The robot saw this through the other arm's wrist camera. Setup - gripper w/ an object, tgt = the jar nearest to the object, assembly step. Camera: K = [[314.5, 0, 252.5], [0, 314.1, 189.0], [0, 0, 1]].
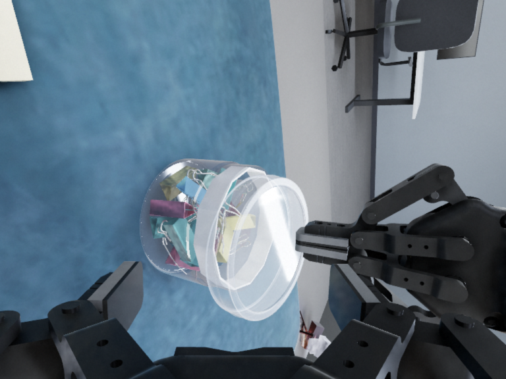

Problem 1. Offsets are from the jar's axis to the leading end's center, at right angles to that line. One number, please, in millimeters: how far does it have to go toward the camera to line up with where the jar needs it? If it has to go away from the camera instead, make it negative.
-3 mm

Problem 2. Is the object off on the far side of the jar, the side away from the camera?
No

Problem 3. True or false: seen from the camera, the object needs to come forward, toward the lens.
False

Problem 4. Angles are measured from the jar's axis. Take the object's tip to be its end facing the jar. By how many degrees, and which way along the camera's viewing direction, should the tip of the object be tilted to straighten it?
7° toward the camera

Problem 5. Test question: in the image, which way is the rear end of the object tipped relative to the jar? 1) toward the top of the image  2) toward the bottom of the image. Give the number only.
2

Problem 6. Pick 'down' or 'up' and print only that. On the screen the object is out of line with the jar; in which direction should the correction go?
up
